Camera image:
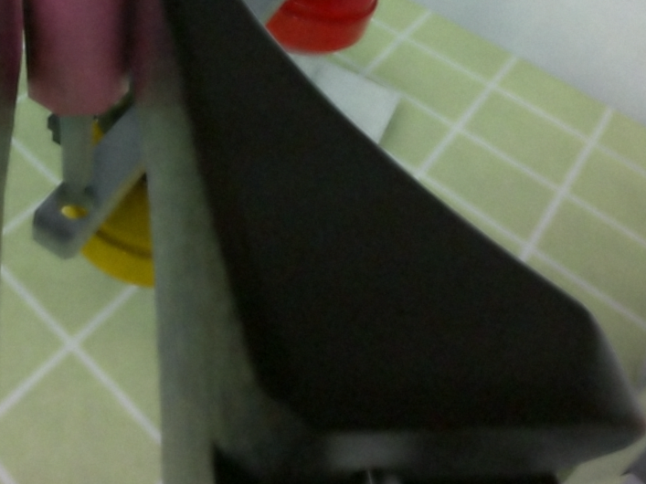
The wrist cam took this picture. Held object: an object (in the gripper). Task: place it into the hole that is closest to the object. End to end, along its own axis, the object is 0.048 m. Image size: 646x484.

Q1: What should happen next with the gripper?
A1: Swing the object's tail end 3.5° right and 3.3° to the near side, pivoting on its bottom. Shift the object 0.7 mm to the near side. Then push it straight in.
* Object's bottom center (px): (76, 190)
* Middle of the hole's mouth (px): (75, 200)
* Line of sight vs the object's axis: 38.8°
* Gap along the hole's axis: 2.0 mm
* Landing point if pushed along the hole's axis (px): (75, 197)
